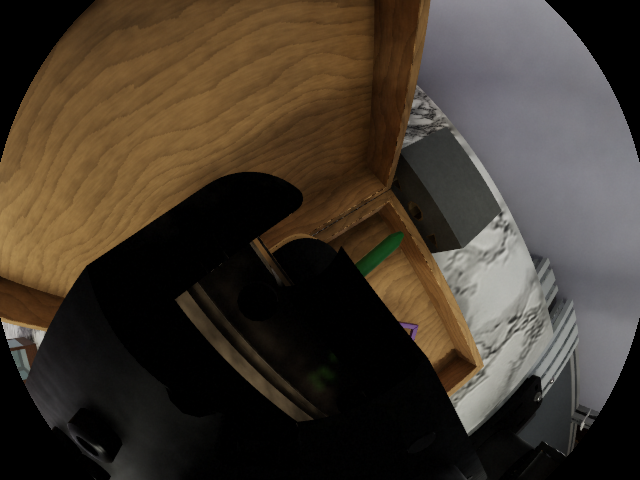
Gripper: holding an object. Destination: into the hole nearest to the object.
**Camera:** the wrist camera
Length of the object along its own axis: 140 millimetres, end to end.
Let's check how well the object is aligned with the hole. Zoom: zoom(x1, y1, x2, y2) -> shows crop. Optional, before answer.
zoom(360, 190, 460, 290)
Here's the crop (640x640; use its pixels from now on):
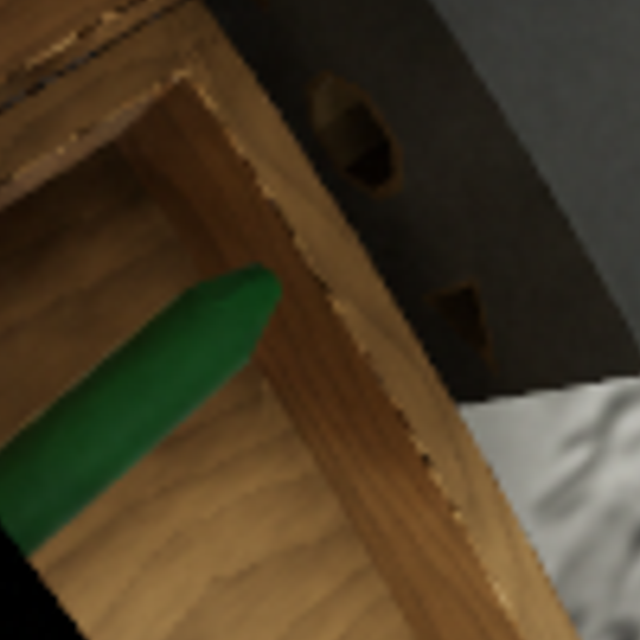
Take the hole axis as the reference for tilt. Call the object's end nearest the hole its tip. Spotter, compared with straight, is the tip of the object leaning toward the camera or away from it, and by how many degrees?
Away from the camera, 7.9°
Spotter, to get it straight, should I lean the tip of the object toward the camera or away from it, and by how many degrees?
Toward the camera, 7.9°
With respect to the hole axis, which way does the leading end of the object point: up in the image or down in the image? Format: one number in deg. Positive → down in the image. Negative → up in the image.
-5.9
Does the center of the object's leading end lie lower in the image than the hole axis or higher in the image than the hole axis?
lower
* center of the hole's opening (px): [353, 136]
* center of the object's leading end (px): [266, 278]
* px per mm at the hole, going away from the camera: 5.0
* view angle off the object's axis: 59.0 degrees
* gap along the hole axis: 15.5 mm
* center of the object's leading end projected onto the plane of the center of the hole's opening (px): [384, 194]
